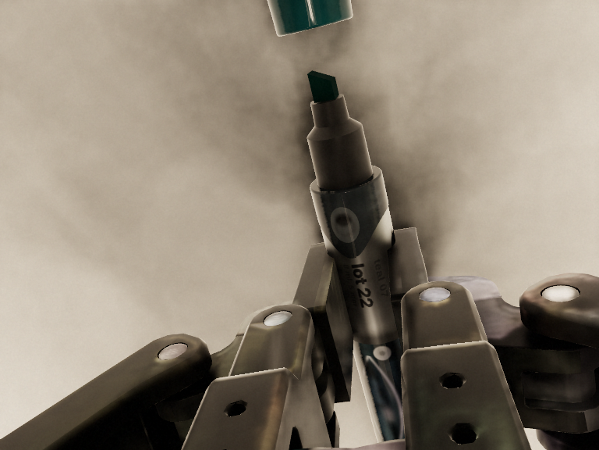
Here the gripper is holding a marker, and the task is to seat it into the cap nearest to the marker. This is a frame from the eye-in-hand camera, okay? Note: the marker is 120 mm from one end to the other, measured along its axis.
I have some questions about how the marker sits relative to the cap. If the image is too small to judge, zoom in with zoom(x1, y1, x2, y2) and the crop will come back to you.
zoom(190, 10, 470, 290)
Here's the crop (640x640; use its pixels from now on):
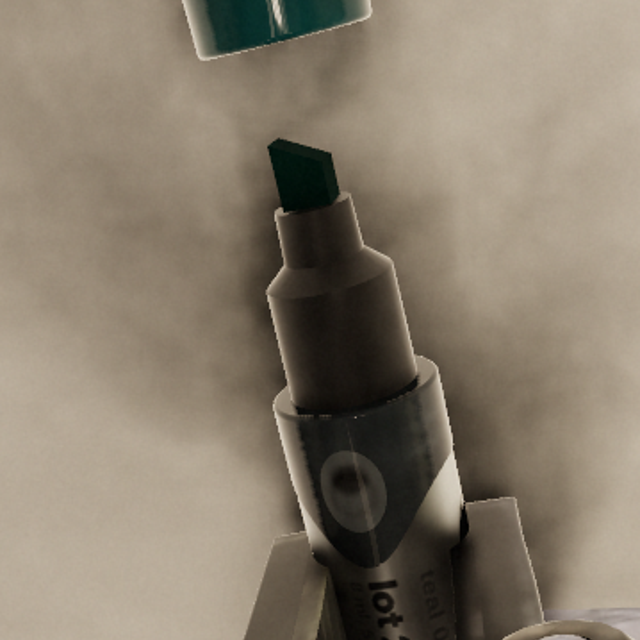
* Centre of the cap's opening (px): (285, 39)
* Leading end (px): (288, 138)
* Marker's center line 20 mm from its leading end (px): (336, 345)
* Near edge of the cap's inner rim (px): (286, 40)
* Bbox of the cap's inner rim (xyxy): [213, 20, 357, 57]
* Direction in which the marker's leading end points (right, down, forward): [-0.25, -0.89, -0.38]
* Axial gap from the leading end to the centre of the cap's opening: 8 mm
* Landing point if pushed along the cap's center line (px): (267, 44)

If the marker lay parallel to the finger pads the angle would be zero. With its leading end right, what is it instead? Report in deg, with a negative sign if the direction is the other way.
0

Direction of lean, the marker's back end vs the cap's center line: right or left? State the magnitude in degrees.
1° right

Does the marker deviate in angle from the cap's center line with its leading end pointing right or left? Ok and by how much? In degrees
1° left

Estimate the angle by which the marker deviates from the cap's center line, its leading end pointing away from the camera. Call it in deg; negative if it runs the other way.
-3
